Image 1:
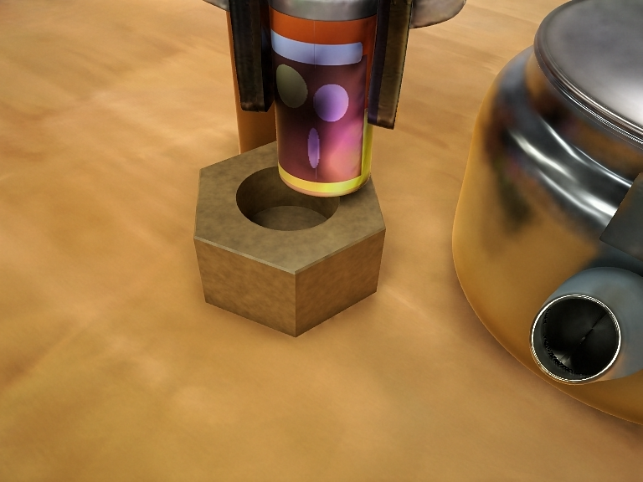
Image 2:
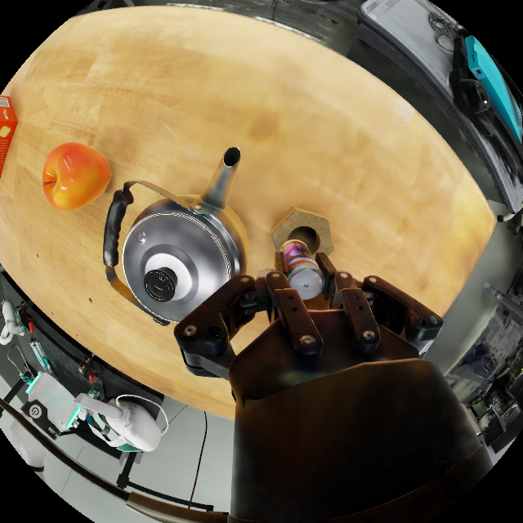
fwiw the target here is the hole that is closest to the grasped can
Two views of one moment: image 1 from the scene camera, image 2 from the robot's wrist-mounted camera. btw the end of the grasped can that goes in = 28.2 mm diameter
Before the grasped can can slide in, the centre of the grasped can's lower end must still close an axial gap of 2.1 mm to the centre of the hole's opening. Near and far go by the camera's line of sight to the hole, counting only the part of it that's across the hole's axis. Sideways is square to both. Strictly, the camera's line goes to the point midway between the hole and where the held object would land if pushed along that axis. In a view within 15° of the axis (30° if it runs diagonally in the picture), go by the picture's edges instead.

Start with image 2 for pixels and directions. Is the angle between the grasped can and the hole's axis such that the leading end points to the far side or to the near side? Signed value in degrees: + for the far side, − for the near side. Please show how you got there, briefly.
If it were straight, the grasped can would be seen about 20° from end-on
It's seen about 25° from end-on
Its tail end leans 25 - 20 = 5° to the far side, so its leading end points to the near side
Final answer: -5
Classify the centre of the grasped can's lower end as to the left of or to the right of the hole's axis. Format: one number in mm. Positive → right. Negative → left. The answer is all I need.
-12.5
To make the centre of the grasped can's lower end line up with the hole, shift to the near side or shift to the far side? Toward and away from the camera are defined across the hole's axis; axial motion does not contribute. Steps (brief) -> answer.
Image 2: leading end at [293, 252], hole at [303, 242]
Image 1: leading end at [323, 174], hole at [288, 196]
Let g be the gap along the axis, d the offset away from image 2's camera, and s the offset to the right in image 2
s ≈ -12.5 mm
In image 2 it looks 3.7 mm out along the axis: 0.31 g + 0.94 d + 0.1 s = 3.7
In image 1 it looks 6.4 mm out along the axis: 0.77 g + 0.62 d - 0.16 s = 6.4
Solving: g = 2.0 mm, d = 4.6 mm
Final answer: near side
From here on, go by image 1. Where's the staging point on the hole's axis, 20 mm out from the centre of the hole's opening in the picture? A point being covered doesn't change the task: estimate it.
[286, 139]
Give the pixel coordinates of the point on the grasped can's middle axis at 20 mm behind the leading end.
[326, 113]
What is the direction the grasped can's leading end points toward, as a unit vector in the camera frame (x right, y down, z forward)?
[-0.04, 0.78, 0.63]
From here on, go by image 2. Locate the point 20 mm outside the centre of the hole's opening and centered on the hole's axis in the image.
[307, 248]
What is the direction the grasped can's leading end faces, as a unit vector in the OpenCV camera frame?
[0.02, -0.44, 0.90]
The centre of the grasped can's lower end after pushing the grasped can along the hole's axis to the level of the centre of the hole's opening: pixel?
[293, 252]
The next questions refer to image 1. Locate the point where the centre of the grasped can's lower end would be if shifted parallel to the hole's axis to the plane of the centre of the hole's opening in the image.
[323, 180]
